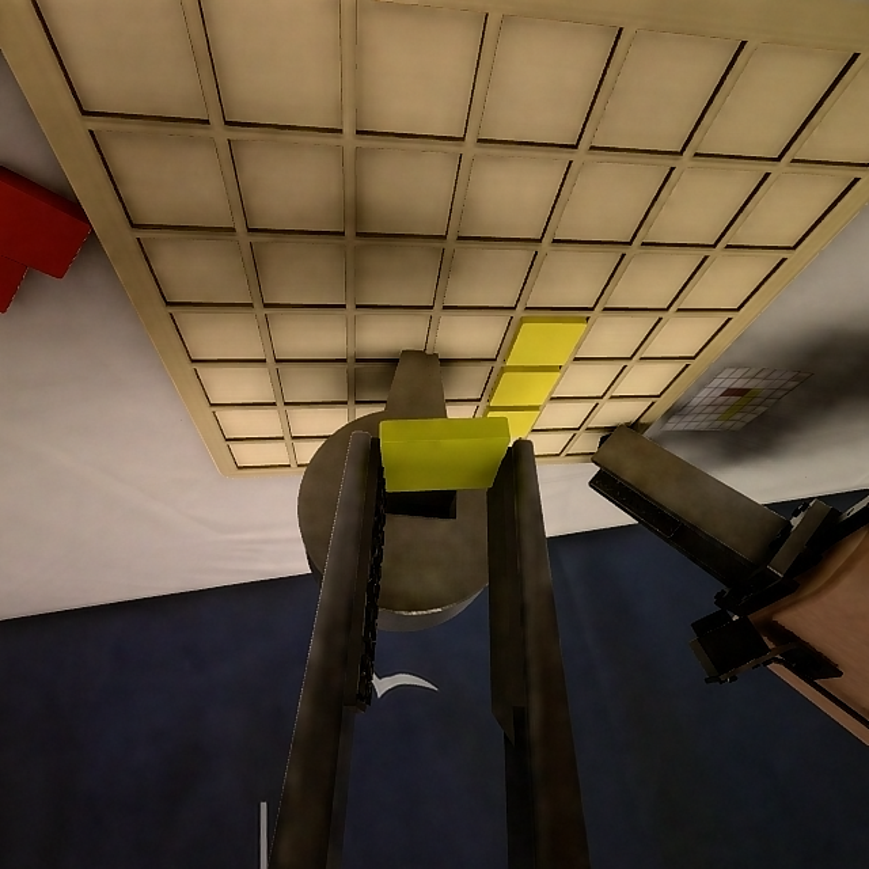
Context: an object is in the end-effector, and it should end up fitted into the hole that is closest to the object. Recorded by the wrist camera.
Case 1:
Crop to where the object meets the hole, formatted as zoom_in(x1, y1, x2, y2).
zoom_in(240, 380, 540, 680)
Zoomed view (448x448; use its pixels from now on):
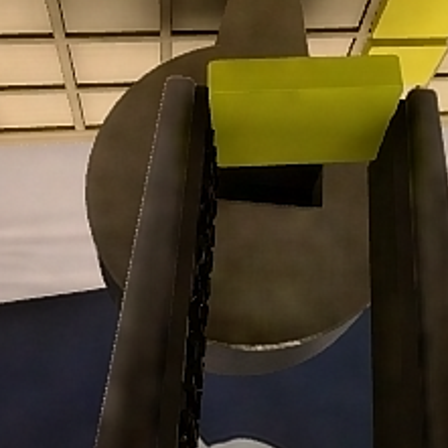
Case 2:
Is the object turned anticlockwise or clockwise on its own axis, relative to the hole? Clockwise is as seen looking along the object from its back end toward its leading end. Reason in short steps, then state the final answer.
Across its leading end, its midline runs from (215, 153) to (375, 146)
Matched to the hole, that would run from (215, 145) to (375, 154)
So it's rolled about 6° anticlockwise
Answer: anticlockwise
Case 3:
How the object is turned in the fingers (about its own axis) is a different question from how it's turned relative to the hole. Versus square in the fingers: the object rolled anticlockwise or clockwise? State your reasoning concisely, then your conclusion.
Across its leading end, its midline runs from (215, 153) to (375, 146)
Square in the fingers, that would run from (215, 146) to (375, 153)
So it's rolled about 6° anticlockwise
Answer: anticlockwise
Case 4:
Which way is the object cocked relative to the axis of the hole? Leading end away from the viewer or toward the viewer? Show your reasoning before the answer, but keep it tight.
If it were straight, the object would be seen about 26° from end-on
It's seen about 23° from end-on
Its back end leans 26 - 23 = 3° toward the viewer, so its leading end points away from the viewer
Answer: away
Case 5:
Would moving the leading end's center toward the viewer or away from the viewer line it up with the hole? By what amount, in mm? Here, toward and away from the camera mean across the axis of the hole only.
away, 13.3 mm
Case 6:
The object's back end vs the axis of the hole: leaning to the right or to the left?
left
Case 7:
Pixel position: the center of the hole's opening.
(253, 179)
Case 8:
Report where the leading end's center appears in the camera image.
(296, 149)
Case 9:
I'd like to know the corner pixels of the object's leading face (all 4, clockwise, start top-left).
(215, 138), (373, 132), (377, 161), (215, 168)
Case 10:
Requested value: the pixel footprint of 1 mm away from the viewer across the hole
4.3
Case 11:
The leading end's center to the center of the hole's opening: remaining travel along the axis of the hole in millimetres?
46.6 mm
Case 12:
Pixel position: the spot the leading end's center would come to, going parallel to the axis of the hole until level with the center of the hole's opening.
(263, 244)
